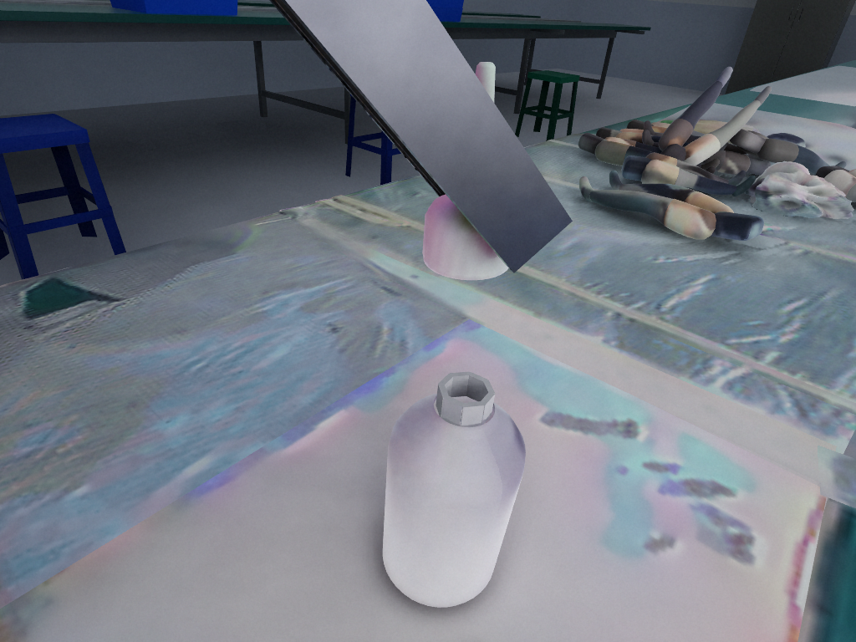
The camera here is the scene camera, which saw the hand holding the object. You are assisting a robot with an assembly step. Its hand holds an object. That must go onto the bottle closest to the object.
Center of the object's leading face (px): (466, 262)
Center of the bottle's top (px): (466, 388)
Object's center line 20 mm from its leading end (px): (476, 159)
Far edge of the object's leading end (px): (469, 240)
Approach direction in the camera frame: [-0.07, 0.85, 0.53]
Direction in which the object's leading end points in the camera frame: [-0.04, 0.79, 0.62]
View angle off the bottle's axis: 51 degrees
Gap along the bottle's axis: 31.1 mm
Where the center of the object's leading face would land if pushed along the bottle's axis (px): (451, 389)
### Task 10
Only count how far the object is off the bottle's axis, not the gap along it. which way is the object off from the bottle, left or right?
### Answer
left
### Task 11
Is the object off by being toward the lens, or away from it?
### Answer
Toward the lens, 1.0 mm.
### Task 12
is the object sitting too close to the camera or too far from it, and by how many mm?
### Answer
too close to the camera, 1.0 mm
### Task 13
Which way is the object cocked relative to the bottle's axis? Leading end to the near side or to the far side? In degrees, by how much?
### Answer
Far side, 6 degrees
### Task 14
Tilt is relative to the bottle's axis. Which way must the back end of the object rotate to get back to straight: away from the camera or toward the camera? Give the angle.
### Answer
Away from the camera, 6°
